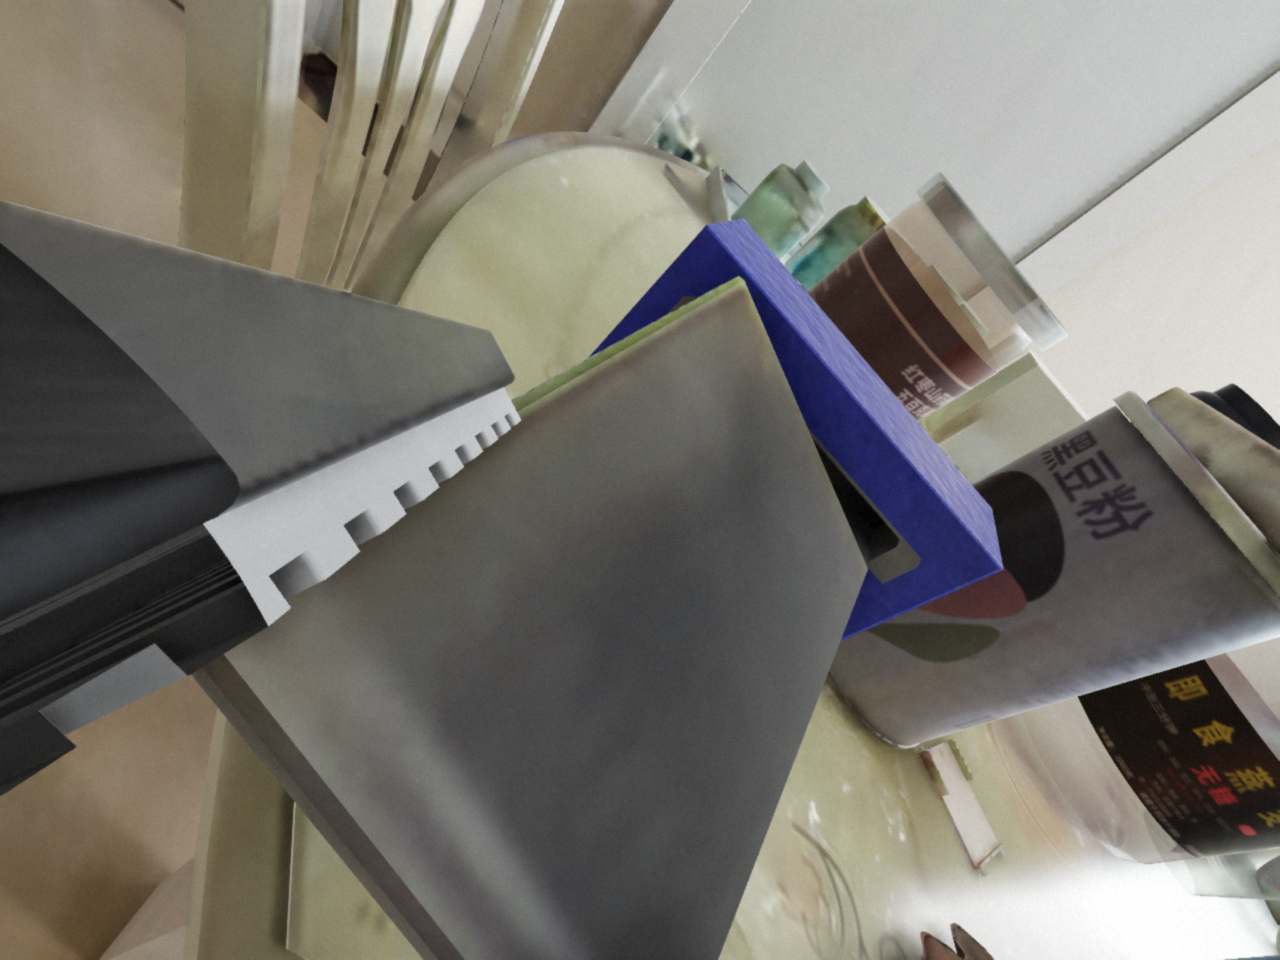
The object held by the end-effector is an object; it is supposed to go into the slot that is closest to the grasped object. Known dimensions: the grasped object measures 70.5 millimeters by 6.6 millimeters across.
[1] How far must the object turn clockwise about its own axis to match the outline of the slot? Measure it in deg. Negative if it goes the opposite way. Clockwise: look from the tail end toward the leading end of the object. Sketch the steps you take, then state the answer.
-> Across its leading end, its midline runs from (730, 280) to (856, 571)
Matched to the slot, that would run from (690, 310) to (903, 559)
So it's rolled about 18° clockwise
=> -18
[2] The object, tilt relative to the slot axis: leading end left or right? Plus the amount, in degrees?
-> Right, 4 deg
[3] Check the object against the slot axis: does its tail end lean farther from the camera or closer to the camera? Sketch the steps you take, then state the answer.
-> If it were straight, the object would be seen about 23° from end-on
It's seen about 30° from end-on
Its tail end leans 30 - 23 = 7° farther from the camera, so its leading end points closer to the camera
=> Farther
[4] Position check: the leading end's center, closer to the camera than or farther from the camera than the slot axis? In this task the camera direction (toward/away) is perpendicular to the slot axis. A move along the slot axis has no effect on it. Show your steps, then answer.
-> Leading end at (797, 436), slot at (789, 442)
Gap along the axis ≈ 18.6 mm
Pushed straight in, it lands at (812, 409)
Its miss has a component of 40.3 px closer to the camera
Scale that way ≈ 3.87 px/mm
Offset = 40.3 / 3.87 = 10.4 mm
=> Closer
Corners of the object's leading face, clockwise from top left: (716, 287), (744, 273), (871, 570), (843, 573)
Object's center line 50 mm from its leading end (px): (695, 572)
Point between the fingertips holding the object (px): (598, 729)
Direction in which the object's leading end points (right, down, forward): [0.51, -0.47, 0.72]
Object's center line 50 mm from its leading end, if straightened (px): (732, 557)
